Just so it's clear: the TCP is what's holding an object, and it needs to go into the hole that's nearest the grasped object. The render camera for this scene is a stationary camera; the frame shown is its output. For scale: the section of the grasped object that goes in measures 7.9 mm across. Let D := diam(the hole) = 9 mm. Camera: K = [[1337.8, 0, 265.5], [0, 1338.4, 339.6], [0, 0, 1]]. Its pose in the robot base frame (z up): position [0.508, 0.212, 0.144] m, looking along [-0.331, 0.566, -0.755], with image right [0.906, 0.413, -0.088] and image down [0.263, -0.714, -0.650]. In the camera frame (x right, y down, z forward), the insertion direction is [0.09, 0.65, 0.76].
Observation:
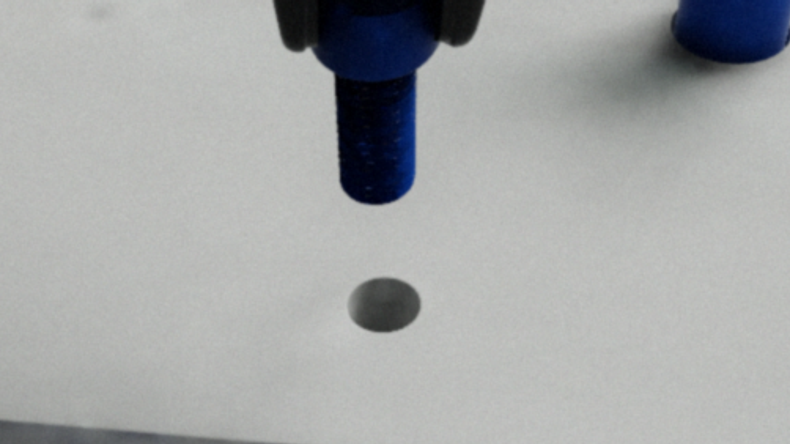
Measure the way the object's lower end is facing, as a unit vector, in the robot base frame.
[-0.04, 0.08, -1.00]
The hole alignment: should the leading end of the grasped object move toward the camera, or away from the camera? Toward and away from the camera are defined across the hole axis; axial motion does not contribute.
Away
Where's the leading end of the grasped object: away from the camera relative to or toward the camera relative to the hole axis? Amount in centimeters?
Toward, 0.67 cm
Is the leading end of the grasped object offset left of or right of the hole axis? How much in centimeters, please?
Left, 0.02 cm
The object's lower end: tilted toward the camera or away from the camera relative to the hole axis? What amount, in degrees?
Away, 5 degrees
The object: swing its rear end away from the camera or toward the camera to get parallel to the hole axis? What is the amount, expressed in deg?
Away, 5 degrees
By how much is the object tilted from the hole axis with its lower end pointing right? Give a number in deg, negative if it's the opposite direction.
0
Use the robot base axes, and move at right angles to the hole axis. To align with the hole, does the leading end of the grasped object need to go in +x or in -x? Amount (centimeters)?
-x, 0.24 cm
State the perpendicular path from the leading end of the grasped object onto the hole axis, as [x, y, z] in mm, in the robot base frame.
[-2.4, 6.2, 0.0]
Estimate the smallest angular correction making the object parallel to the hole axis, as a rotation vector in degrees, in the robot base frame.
[-5, -2, 0]
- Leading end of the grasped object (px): (377, 180)
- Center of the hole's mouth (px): (383, 304)
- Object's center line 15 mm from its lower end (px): (375, 75)
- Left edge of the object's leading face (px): (339, 181)
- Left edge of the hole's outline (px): (347, 305)
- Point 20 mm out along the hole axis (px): (379, 185)
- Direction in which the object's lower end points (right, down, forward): [0.08, 0.58, 0.81]
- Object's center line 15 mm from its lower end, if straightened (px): (373, 66)
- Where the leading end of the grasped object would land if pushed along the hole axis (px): (383, 345)
